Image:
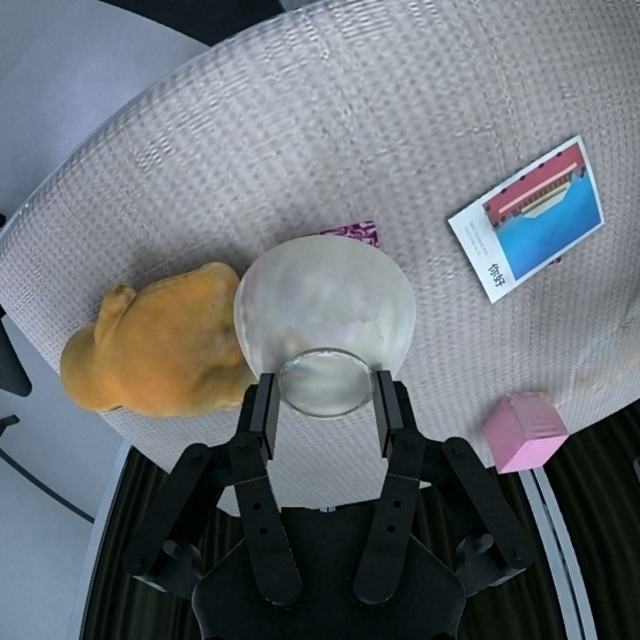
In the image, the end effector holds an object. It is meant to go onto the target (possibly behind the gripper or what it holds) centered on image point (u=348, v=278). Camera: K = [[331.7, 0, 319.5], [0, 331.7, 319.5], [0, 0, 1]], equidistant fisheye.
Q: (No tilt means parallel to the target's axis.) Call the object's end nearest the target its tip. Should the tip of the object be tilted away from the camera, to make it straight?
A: No
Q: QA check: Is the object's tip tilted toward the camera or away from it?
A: The tip is tilted 2° away from the camera.
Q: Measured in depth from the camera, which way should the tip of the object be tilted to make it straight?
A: Toward the camera
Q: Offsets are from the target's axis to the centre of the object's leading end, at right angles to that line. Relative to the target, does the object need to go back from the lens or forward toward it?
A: Back from the lens, 5 mm.
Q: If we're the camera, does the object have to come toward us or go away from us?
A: away from us
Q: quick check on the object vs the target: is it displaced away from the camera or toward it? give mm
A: toward the camera, 5 mm
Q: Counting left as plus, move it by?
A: -19 mm
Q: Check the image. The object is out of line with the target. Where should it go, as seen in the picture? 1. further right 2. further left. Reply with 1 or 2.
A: 1
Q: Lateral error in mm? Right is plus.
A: -19 mm
